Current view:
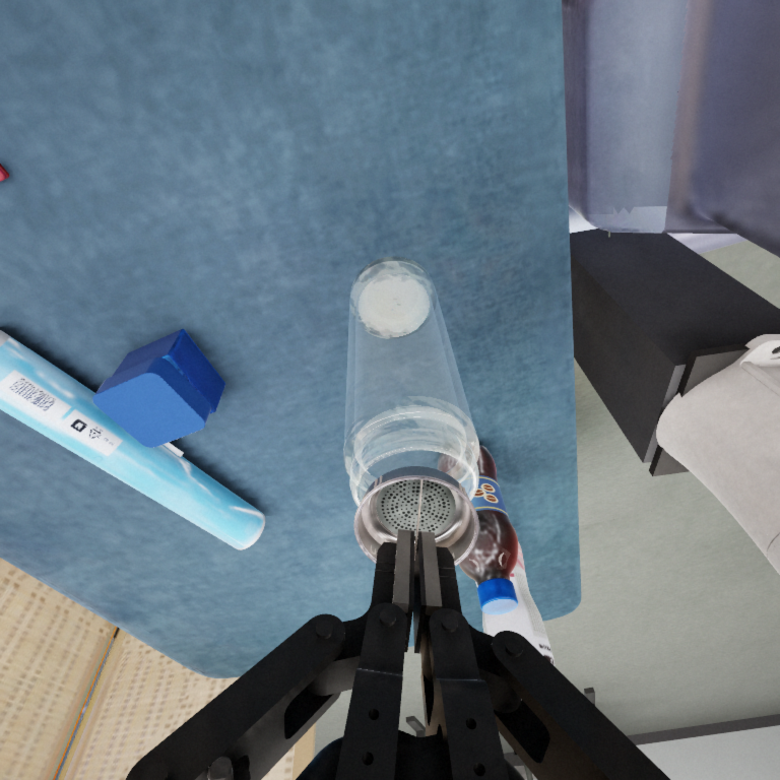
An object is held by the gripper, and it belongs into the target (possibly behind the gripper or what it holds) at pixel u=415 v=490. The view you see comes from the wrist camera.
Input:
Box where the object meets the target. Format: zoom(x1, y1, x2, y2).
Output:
zoom(330, 360, 570, 600)
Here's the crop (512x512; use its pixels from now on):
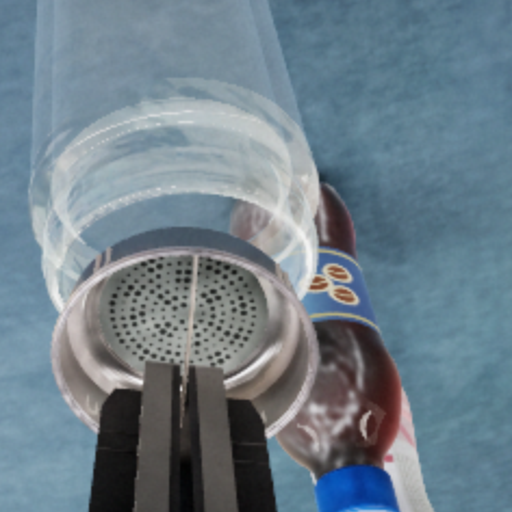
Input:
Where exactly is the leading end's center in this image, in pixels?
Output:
[182, 313]
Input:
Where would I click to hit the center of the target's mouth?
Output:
[182, 277]
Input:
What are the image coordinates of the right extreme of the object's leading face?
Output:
[287, 304]
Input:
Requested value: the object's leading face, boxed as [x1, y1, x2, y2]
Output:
[78, 224, 286, 393]
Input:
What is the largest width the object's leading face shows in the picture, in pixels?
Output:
208 px
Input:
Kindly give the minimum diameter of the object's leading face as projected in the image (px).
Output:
169 px
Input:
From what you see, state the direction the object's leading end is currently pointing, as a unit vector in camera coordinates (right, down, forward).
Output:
[0.04, -0.39, 0.92]
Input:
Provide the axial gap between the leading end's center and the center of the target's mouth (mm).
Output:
9.1 mm
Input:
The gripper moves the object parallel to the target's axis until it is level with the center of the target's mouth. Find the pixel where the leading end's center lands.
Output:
[178, 277]
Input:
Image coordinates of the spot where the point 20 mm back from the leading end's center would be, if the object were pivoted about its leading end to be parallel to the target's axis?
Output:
[193, 399]
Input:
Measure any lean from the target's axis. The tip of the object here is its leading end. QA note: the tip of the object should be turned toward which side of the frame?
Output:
Left
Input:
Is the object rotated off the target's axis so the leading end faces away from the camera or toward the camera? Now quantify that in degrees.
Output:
Away, 17°
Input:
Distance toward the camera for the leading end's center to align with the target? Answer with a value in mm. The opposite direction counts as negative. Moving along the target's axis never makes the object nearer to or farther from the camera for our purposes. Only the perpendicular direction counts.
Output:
-0.1
